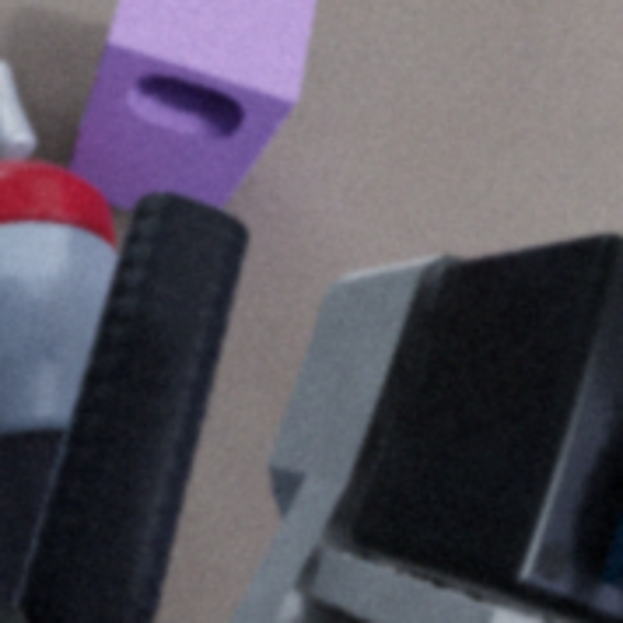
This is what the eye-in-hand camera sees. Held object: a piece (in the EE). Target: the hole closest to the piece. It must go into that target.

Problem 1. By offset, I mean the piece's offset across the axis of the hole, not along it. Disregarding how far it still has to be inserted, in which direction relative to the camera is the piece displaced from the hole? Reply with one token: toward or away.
toward

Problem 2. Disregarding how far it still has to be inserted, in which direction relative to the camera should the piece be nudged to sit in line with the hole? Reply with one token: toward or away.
away

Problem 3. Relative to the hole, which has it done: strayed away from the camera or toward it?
toward

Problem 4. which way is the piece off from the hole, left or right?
right

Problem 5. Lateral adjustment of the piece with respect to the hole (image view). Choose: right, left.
Left

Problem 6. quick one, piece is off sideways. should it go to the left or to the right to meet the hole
to the left

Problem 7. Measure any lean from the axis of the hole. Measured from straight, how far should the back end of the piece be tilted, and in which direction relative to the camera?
10°, away from the camera

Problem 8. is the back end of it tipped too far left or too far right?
left

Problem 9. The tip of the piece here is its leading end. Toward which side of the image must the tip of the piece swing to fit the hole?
Left

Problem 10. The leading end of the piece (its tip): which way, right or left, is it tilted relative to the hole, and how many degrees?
Right, 2°
